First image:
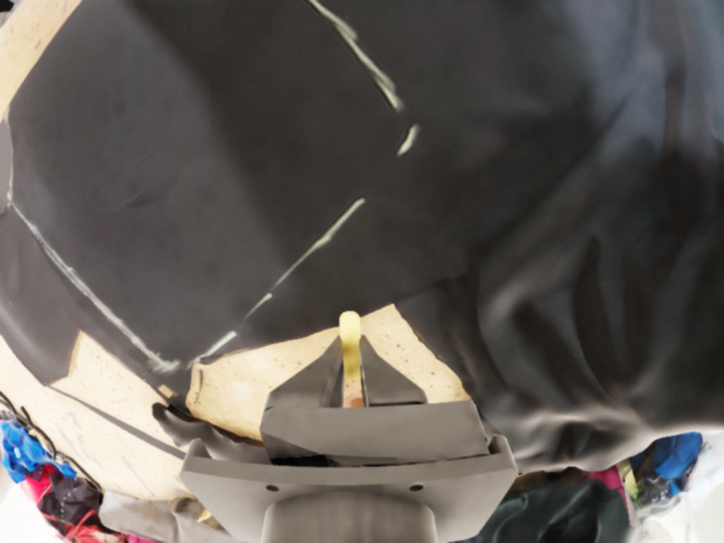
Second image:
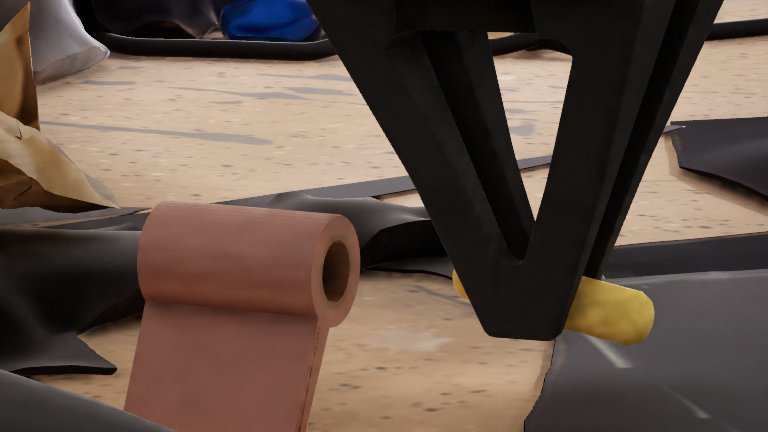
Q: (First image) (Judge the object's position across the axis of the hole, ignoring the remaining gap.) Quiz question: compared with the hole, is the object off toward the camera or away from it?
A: Toward it
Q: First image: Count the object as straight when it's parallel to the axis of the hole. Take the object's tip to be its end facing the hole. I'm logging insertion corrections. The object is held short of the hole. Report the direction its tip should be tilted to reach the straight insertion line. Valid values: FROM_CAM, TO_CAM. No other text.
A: FROM_CAM
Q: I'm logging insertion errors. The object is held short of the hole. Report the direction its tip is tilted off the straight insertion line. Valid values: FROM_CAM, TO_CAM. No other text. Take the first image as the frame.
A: TO_CAM
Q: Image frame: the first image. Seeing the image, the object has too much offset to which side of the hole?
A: The left
